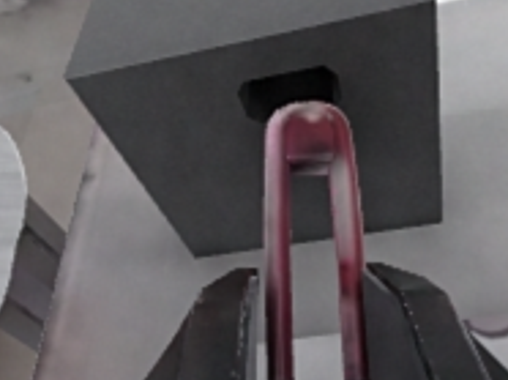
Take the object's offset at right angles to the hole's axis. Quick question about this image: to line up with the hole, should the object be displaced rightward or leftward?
It should be displaced leftward.
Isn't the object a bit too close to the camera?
Yes
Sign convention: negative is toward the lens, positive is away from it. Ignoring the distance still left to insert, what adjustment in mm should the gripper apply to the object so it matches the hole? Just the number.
2.8
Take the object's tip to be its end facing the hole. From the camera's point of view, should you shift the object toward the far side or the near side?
The far side
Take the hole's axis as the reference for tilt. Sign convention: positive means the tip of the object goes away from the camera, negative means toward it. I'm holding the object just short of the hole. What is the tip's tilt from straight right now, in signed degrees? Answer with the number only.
-11
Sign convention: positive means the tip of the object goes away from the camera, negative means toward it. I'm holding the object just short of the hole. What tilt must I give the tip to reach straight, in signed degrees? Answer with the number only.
11
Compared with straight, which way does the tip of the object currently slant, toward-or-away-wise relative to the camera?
Toward the camera
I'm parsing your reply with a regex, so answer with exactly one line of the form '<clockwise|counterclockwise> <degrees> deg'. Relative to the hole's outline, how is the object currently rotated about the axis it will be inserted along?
clockwise 13 deg
